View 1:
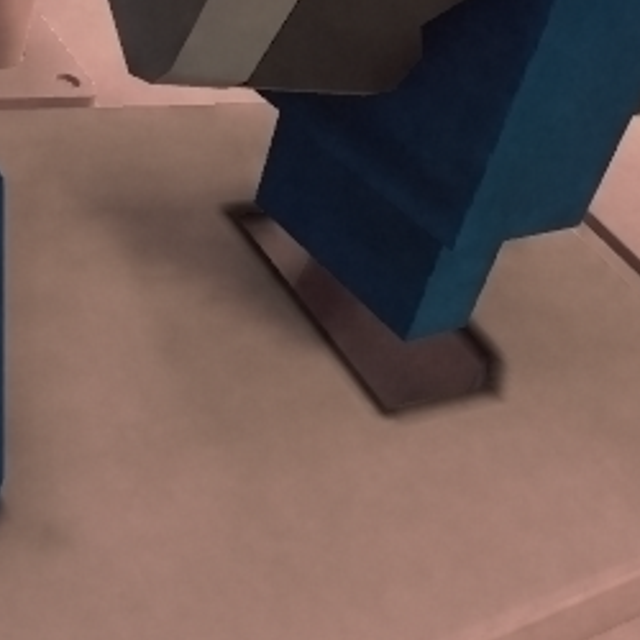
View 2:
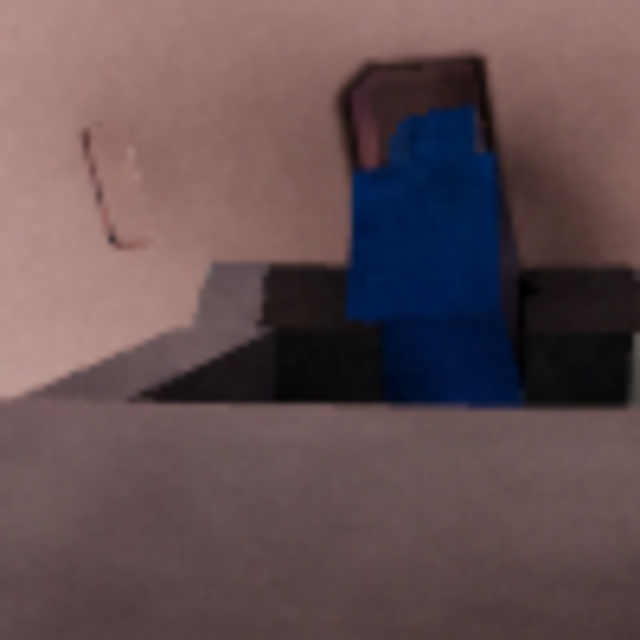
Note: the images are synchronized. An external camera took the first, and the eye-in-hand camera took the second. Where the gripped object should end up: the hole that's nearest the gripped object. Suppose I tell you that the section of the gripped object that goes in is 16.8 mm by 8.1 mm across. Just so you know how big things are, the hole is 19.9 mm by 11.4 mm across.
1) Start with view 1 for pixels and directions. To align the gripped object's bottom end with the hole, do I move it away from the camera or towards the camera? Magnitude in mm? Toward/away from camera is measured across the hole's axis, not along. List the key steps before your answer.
View 1: leading end at (366, 259), hole at (370, 293)
View 2: leading end at (447, 181), hole at (423, 160)
Let g be the gap along the axis, d the offset away from view 1's camera, and s the offset to the right in view 1
s ≈ -1.3 mm
In view 1 it looks 2.0 mm out along the axis: 0.82 g + 0.57 d + 0.01 s = 2.0
In view 2 it looks 2.2 mm across the axis (right is positive): -0.68 d - 0.74 s = 2.2
Solving: g = 3.7 mm, d = -1.8 mm
=> 1.8 mm away
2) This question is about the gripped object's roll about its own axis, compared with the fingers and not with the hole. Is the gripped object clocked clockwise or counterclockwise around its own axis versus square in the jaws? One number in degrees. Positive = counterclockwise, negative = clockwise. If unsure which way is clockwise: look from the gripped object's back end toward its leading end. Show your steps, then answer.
Across its leading end, its midline runs from (295, 195) to (447, 332)
Square in the fingers, that would run from (313, 194) to (427, 335)
So it's rolled about 11° counterclockwise
=> 11
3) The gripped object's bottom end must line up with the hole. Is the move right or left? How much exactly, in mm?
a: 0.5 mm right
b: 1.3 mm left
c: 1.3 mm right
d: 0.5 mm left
c
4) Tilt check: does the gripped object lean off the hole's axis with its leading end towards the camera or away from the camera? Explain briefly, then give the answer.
If it were straight, the gripped object would be seen about 57° from end-on
It's seen about 61° from end-on
Its back end leans 61 - 57 = 4° away from the camera, so its leading end points towards the camera
=> Towards
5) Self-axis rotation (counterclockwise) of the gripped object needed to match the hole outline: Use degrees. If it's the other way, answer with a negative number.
-3
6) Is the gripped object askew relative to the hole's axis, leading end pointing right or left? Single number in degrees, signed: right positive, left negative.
4
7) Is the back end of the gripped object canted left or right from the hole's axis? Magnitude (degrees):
4° left
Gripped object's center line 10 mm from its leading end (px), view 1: (414, 131)
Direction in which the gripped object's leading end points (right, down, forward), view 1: [-0.27, 0.80, 0.53]
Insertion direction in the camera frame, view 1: [-0.32, 0.74, 0.59]
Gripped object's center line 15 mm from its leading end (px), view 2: (448, 302)
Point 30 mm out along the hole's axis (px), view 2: (418, 385)
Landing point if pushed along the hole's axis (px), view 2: (447, 157)
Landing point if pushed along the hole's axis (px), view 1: (347, 299)
